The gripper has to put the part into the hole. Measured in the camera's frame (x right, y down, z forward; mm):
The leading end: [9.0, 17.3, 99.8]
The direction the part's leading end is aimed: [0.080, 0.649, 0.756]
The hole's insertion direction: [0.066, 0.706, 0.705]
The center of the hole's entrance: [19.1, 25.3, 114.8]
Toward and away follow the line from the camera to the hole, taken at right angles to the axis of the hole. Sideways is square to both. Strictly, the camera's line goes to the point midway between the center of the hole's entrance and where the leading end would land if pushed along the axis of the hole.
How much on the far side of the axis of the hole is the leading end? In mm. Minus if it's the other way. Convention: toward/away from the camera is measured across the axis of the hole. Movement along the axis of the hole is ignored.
-6.1
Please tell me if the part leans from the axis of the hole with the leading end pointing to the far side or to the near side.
Far side
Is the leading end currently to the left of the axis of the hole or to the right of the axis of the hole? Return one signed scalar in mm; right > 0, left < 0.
-8.3
